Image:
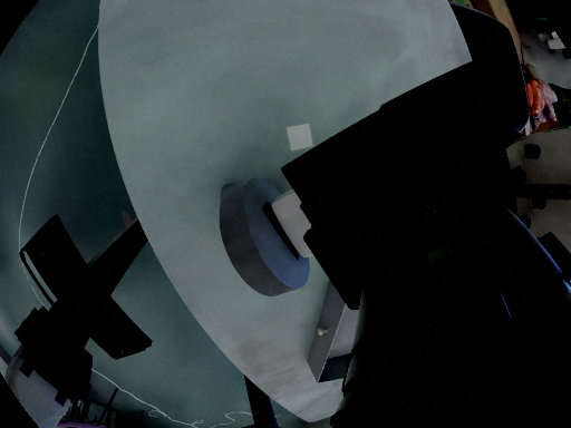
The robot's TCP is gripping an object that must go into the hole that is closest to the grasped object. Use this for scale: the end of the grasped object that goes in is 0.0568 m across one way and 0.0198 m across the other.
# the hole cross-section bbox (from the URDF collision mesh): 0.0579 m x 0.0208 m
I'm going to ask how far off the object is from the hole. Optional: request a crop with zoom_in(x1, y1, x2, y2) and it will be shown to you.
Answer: zoom_in(210, 180, 330, 300)
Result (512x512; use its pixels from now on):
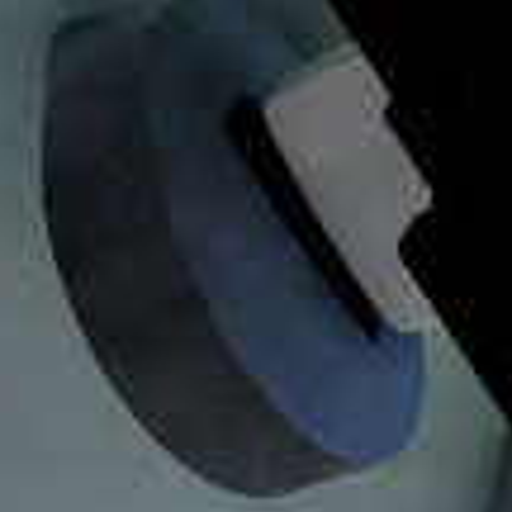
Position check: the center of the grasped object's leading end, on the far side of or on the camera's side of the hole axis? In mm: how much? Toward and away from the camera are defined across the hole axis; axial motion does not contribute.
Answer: Can't tell exactly from this view: probably between 2.0 mm to the camera's side and 9.0 mm to the far side. I'd look again from closer, or from another side.
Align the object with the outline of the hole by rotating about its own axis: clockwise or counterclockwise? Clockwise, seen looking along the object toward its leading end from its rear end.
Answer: counterclockwise
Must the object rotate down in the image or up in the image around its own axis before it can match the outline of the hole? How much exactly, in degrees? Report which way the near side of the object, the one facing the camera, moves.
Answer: down, 9°
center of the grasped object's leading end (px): [331, 210]
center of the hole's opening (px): [309, 218]
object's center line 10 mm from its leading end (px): [373, 191]
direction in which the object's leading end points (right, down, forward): [-0.84, 0.41, 0.36]
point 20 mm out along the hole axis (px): [395, 179]
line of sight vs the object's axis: 68°
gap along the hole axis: 4.3 mm
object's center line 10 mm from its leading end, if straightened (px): [373, 191]
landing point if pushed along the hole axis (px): [313, 218]
